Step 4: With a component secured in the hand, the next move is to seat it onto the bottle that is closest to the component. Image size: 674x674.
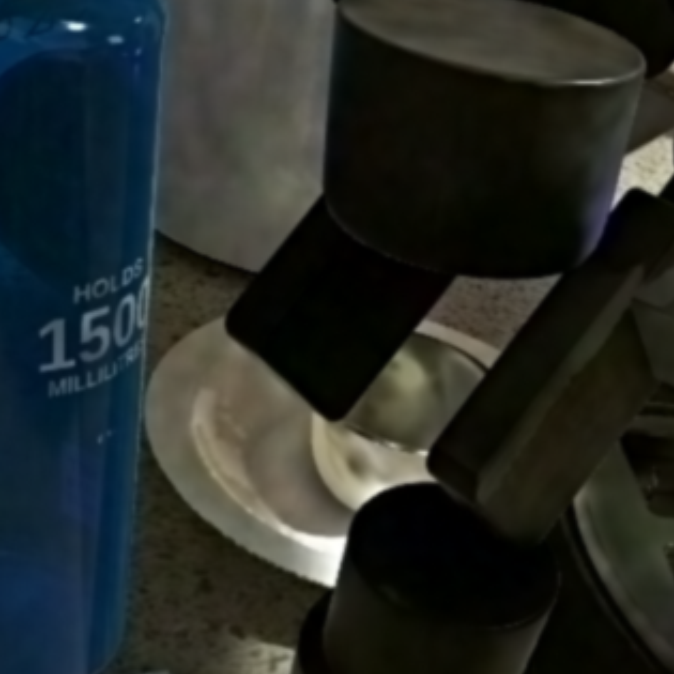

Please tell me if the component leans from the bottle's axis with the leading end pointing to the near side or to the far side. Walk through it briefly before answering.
Leading end at x=462, y=220
10 mm back along its center line: x=478, y=124
If it were straight, that would be at x=488, y=128
The difference has a component of 1.3 px to the far side
At about 3.56 px/mm, that's 1.3 / 3.56 = 0.4 mm
Its tail end leans asin(0.4 / 10) = 2° that way, so its leading end points to the near side
Answer: near side

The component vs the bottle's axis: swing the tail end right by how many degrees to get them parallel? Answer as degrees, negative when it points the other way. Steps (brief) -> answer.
Leading end at x=462, y=220
10 mm back along its center line: x=478, y=124
If it were straight, that would be at x=488, y=128
The difference has a component of 11.0 px left
At about 9.96 px/mm, that's 11.0 / 9.96 = 1.1 mm
Its tail end leans asin(1.1 / 10) = 6° that way, so its leading end points right
Answer: 6

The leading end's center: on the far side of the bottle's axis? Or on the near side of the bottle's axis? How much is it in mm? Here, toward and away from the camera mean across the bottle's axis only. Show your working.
Leading end at x=462, y=220, bottle at x=457, y=550
Gap along the axis ≈ 28.6 mm
Pushed straight on, it lands at x=403, y=432
Its miss has a component of 96.1 px to the far side
Scale that way ≈ 5.14 px/mm
Offset = 96.1 / 5.14 = 18.7 mm
Answer: 18.7 mm to the far side
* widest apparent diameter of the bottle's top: 220 px
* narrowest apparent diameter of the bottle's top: 142 px
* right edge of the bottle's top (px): x=562, y=583
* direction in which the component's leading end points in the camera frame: [-0.16, 0.75, 0.64]
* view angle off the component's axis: 69°
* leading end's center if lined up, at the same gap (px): x=533, y=332
